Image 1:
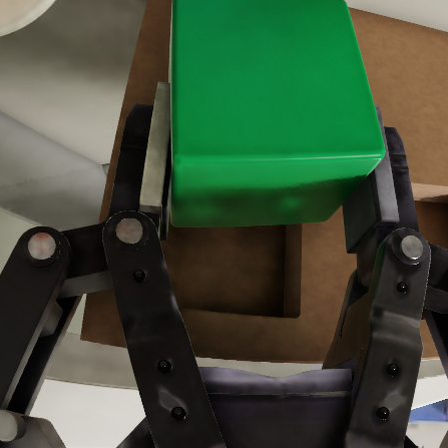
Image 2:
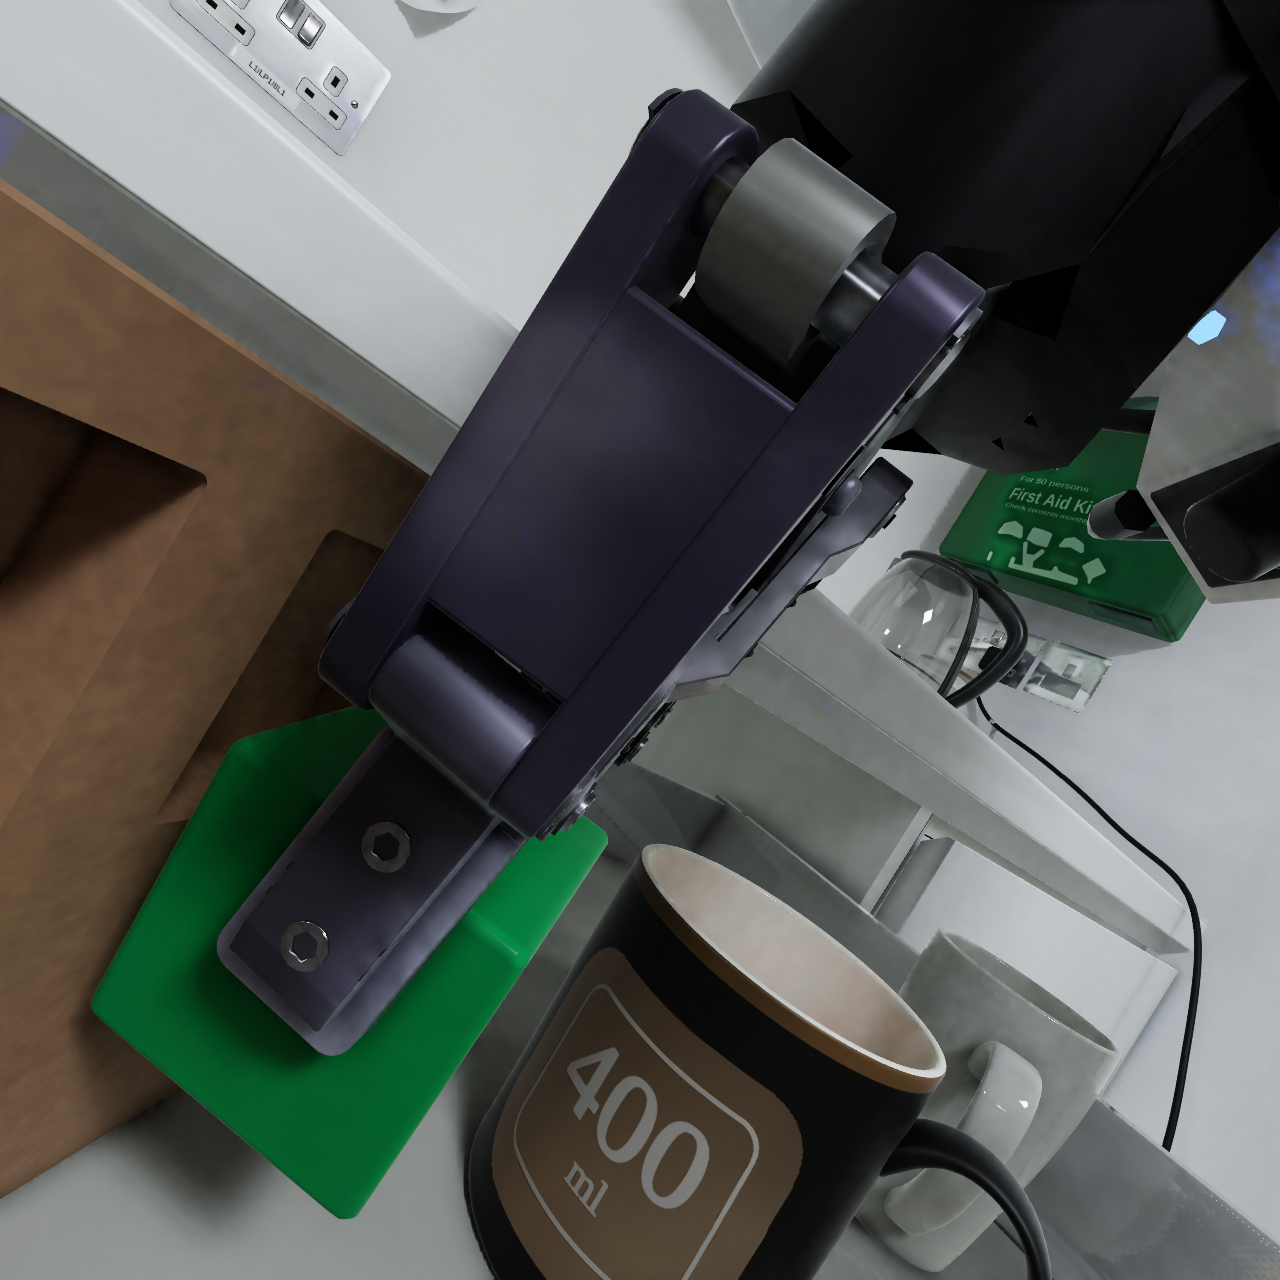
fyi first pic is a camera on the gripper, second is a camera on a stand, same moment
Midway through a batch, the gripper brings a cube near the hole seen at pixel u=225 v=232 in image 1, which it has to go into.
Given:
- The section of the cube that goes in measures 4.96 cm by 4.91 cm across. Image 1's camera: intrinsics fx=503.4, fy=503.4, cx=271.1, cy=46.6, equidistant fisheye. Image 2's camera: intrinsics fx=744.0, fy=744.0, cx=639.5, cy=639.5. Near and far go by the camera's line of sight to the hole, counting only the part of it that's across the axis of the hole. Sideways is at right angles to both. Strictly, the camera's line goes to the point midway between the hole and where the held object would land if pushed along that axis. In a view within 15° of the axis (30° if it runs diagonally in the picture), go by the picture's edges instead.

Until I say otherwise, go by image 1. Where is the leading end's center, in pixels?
[244, 154]

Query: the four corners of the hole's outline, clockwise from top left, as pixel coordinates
[156, 144], [303, 169], [300, 318], [133, 300]

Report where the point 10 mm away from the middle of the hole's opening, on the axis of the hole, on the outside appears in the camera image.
[231, 224]

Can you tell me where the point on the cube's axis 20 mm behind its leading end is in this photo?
[253, 125]

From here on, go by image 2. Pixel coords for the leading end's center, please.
[269, 823]

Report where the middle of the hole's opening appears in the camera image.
[339, 685]

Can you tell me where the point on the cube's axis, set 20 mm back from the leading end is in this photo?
[359, 892]

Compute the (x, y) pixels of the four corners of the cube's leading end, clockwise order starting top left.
[230, 735], [408, 686], [293, 879], [77, 1011]

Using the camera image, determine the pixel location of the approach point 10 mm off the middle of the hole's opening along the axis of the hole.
[382, 715]

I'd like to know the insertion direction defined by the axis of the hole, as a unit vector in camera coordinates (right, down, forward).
[-0.83, -0.52, 0.21]

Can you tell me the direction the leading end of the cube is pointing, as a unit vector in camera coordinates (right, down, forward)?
[-0.82, -0.56, 0.11]

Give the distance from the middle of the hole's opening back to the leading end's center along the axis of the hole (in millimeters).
4

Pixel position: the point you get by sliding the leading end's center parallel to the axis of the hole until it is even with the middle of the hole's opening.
[251, 809]

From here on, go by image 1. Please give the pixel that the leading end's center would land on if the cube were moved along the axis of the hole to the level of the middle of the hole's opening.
[241, 159]

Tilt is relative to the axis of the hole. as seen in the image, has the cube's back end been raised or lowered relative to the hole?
it's been raised.

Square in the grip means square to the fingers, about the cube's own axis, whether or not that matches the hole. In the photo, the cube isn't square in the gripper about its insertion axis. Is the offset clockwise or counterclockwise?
Counterclockwise

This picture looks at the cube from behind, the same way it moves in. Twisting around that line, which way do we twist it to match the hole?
Clockwise.

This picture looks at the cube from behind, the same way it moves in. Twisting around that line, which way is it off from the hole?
Counterclockwise.

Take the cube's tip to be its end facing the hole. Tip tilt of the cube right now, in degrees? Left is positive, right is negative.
-6°

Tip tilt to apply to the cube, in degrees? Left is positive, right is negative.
+6°

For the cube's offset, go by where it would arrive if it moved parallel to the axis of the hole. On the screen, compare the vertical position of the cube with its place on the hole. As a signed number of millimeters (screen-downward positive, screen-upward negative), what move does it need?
+25 mm

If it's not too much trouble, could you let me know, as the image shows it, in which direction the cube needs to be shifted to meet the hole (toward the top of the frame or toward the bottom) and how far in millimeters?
Toward the bottom of the frame, 25 mm

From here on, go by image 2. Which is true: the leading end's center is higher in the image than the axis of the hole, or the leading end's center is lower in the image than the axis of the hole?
lower

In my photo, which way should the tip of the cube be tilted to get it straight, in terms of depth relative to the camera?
Away from the camera

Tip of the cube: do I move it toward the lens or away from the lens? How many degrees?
Away from the lens, 6°
